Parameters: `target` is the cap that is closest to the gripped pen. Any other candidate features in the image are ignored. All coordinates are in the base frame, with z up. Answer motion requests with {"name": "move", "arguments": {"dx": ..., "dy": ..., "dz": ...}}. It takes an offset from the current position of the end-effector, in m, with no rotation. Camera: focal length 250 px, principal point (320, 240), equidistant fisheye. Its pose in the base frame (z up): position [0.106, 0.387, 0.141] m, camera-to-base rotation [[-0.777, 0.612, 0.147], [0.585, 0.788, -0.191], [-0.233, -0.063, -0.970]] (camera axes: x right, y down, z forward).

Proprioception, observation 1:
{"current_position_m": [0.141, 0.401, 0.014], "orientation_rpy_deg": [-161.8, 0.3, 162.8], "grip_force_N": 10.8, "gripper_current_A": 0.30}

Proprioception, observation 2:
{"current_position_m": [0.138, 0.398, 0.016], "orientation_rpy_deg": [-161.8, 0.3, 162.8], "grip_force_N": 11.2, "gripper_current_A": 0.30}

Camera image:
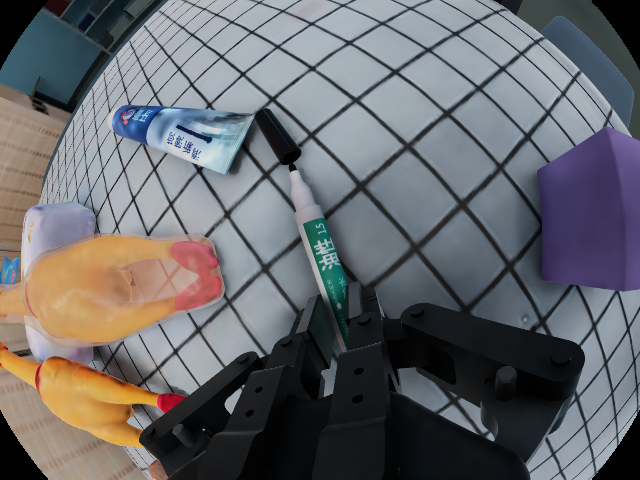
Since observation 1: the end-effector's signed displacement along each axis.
[-0.003, -0.003, 0.002]
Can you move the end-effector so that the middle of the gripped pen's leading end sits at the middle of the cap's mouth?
{"name": "move", "arguments": {"dx": -0.002, "dy": -0.004, "dz": -0.002}}
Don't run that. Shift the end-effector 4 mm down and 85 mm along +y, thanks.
{"name": "move", "arguments": {"dx": 0.000, "dy": 0.085, "dz": -0.004}}
